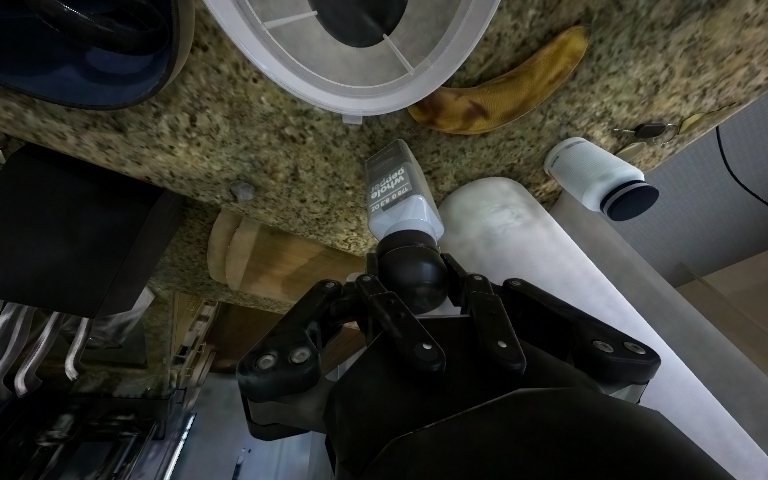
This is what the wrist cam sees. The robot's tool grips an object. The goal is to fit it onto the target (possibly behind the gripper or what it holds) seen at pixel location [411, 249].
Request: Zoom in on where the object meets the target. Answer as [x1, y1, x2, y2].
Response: [340, 220, 460, 340]
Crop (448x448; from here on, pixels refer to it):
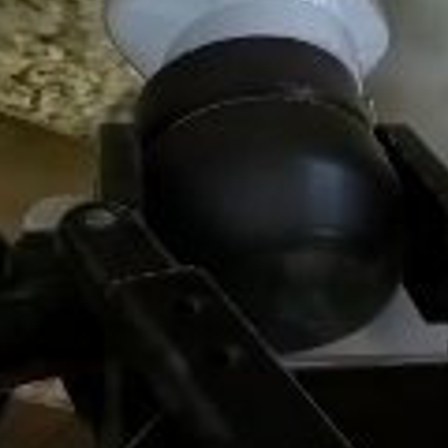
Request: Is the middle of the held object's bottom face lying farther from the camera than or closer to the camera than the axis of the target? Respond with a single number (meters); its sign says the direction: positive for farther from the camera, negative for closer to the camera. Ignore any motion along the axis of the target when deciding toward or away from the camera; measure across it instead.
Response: -0.0035
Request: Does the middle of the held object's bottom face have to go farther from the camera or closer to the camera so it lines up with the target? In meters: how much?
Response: Farther, 0.0035 m
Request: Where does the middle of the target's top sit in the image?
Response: x=266, y=109
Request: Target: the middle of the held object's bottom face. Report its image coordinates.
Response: x=245, y=115
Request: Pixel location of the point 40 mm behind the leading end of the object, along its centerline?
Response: x=274, y=291
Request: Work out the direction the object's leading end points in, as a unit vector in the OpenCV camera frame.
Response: [-0.06, -0.73, 0.68]
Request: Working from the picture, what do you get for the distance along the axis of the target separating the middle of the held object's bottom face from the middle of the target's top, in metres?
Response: 0.0036 m
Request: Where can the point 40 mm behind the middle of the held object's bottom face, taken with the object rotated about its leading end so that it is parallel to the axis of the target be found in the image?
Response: x=278, y=285
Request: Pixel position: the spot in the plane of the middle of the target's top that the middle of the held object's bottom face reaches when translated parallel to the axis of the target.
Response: x=243, y=102
